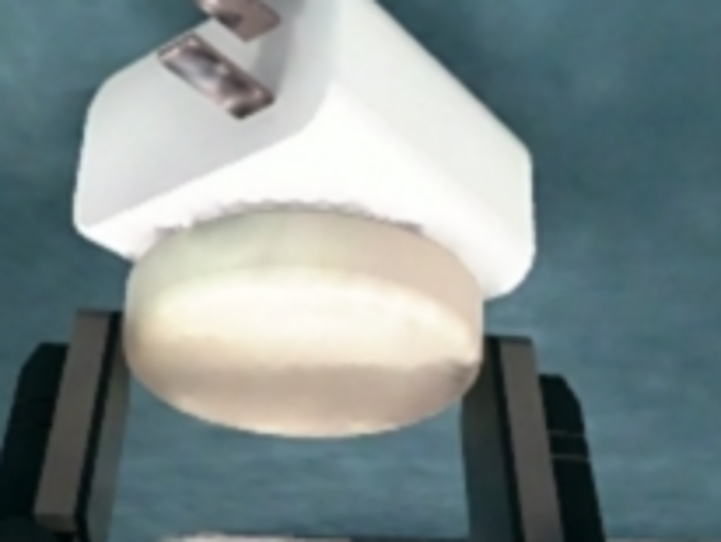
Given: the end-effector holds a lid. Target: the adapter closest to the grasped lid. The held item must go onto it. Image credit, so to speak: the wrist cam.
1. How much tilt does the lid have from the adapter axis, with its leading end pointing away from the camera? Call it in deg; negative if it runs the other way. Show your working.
If it were straight, the lid would be seen about 64° from end-on
It's seen about 62° from end-on
Its tail end leans 64 - 62 = 2° closer to the camera, so its leading end points farther from the camera
Answer: 2

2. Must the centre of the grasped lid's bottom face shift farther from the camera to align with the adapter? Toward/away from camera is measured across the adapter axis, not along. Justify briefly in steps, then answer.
Leading end at (303, 305), adapter at (304, 267)
Gap along the axis ≈ 2.1 mm
Pushed straight on, it lands at (304, 293)
Its miss has a component of 26.9 px farther from the camera
Scale that way ≈ 2.99 px/mm
Offset = 26.9 / 2.99 = 9.0 mm
Answer: No
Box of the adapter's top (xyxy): [76, 134, 521, 356]
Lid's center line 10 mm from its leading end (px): (300, 363)
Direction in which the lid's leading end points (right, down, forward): [0.05, -0.90, 0.42]
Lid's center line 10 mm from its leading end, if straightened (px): (300, 364)
